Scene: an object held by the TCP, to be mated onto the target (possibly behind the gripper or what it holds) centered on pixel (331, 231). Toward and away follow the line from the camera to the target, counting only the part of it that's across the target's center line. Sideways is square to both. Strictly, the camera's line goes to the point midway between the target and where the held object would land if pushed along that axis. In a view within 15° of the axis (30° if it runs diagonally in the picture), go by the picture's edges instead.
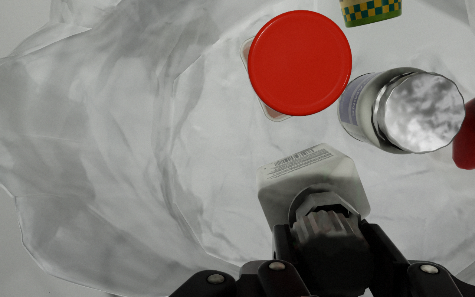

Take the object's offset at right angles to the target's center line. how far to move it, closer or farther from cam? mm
closer, 3.6 mm

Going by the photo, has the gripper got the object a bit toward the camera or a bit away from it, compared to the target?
A bit away from the camera, 3.6 mm.

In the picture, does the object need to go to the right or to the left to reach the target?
It needs to go to the right.

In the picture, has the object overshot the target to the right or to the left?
It has overshot to the left.

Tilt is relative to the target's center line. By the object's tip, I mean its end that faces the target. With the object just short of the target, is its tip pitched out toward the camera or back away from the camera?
Out toward the camera

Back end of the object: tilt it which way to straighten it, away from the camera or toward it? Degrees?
Toward the camera, 4°
